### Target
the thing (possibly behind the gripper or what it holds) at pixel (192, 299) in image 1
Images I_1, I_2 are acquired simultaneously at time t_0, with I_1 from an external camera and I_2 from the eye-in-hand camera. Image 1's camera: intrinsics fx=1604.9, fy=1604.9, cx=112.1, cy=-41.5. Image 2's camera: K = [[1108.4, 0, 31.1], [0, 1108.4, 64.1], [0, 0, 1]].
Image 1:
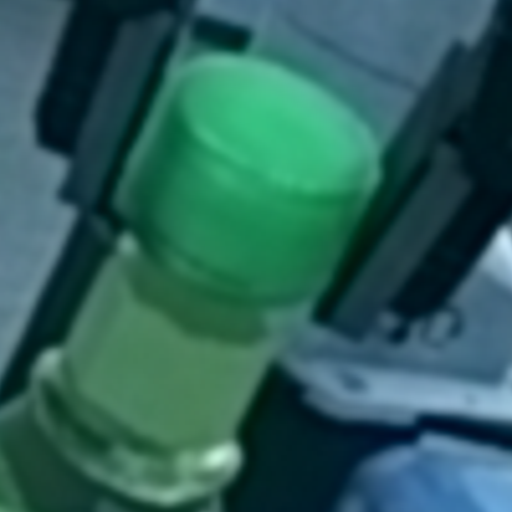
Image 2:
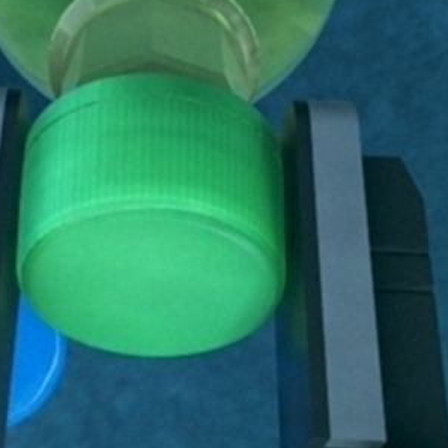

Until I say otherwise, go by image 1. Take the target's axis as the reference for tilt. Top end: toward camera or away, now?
toward

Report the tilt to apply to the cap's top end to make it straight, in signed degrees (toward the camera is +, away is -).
-15°

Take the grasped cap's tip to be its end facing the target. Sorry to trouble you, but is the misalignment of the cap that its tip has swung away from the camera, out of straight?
Yes

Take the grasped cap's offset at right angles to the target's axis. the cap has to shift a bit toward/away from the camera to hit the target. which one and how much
toward, 3 mm
